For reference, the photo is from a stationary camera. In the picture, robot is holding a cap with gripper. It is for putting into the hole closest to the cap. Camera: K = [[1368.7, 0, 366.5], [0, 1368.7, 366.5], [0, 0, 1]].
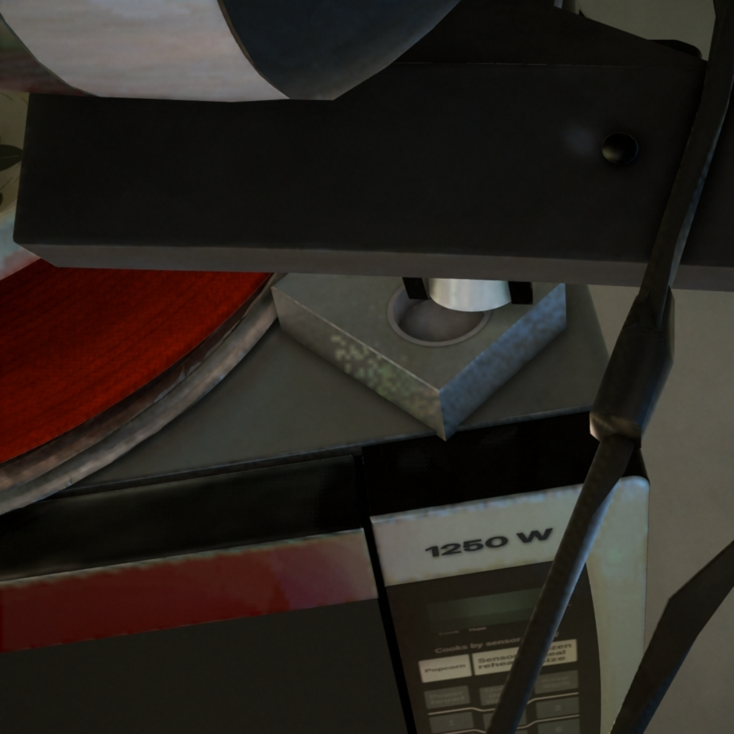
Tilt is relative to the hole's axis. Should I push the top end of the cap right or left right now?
Left

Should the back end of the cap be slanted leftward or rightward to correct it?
It should be slanted leftward.

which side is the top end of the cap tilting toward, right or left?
right

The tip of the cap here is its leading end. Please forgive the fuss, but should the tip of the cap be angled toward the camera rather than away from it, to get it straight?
No

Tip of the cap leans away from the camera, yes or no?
No

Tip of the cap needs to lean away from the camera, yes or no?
Yes

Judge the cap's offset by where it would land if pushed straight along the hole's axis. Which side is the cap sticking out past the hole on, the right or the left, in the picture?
right

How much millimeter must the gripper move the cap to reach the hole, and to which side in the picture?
12.0 mm to the left

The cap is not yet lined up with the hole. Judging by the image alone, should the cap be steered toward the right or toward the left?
Toward the left

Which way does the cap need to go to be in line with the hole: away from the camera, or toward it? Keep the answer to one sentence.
It needs to go away from the camera.
